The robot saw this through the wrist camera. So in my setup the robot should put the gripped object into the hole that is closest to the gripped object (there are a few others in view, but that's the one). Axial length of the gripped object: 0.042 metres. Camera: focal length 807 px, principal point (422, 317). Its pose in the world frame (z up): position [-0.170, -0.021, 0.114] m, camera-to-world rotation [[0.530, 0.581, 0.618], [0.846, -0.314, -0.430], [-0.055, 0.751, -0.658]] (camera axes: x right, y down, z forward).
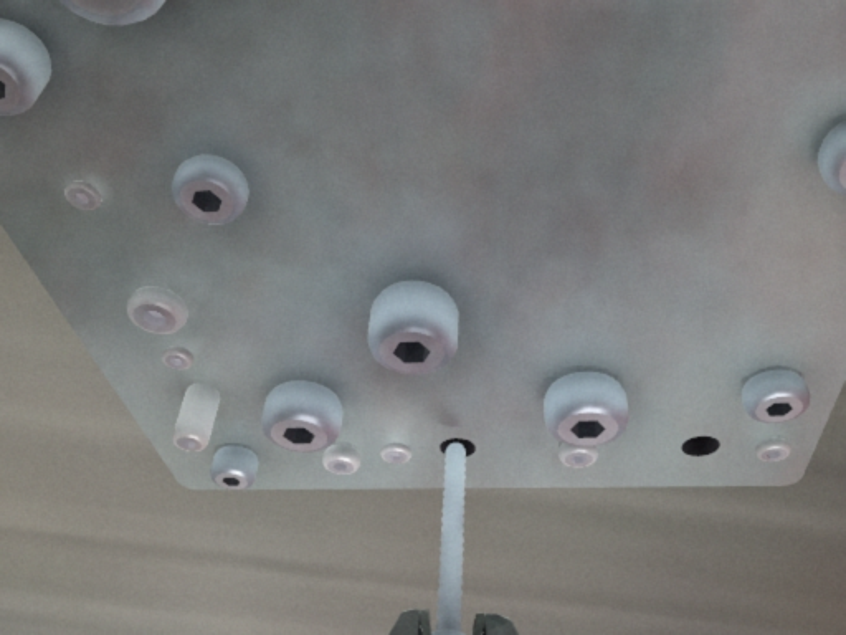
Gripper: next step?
Tilt the gripped object's tail end 18° away from the viewer, pivoting on its leading end. Move the gripped object 7.6 mm away from the viewer. Then push it straight in.
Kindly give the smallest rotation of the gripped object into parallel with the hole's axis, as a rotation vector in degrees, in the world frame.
[9, 15, 0]
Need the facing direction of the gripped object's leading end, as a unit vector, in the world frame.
[0.26, -0.16, -0.95]
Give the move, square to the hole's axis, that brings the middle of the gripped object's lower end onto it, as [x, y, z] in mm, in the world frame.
[6.7, -3.7, 0.0]
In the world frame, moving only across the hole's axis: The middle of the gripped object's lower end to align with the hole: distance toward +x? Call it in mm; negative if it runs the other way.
+6.7
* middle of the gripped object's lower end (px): (455, 449)
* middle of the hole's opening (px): (457, 448)
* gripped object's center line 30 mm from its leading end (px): (449, 600)
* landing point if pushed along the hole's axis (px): (456, 423)
